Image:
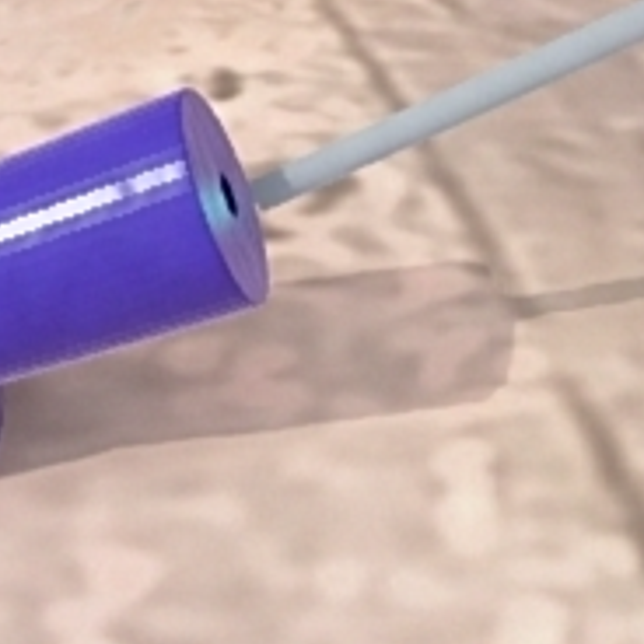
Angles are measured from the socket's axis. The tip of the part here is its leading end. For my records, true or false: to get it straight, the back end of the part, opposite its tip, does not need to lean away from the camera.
False

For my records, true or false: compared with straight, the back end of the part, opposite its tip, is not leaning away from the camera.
True

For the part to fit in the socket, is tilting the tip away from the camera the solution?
No

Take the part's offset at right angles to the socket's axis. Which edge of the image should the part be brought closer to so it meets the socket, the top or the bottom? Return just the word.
top

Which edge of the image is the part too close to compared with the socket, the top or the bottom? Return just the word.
bottom

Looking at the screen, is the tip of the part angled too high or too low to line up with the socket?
Too low

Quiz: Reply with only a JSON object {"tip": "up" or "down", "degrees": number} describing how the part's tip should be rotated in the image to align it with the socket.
{"tip": "up", "degrees": 5}

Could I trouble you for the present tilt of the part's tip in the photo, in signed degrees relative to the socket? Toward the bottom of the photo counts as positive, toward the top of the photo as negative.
+5°
